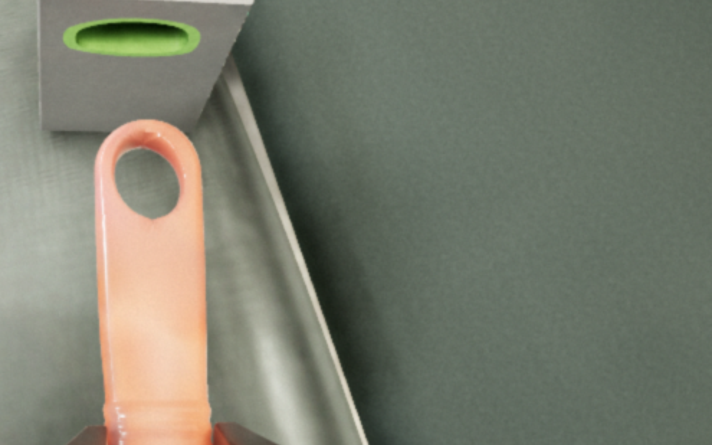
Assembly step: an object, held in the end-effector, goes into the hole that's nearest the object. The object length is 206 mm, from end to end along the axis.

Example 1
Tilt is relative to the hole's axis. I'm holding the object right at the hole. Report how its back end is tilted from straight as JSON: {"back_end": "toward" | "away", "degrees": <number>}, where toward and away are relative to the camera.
{"back_end": "toward", "degrees": 2.1}
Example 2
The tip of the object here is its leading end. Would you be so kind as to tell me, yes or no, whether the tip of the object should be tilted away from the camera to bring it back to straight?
No
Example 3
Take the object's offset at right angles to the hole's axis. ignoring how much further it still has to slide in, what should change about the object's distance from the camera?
make it closer
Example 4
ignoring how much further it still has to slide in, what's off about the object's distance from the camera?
it's too far
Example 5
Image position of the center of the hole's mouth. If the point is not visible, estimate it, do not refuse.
(132, 38)
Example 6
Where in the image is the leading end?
(145, 125)
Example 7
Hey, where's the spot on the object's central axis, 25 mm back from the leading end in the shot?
(153, 226)
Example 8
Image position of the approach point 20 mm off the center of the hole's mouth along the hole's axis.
(136, 116)
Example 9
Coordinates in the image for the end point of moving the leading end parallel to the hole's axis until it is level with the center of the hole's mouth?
(140, 48)
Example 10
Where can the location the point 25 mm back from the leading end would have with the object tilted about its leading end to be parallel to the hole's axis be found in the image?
(151, 227)
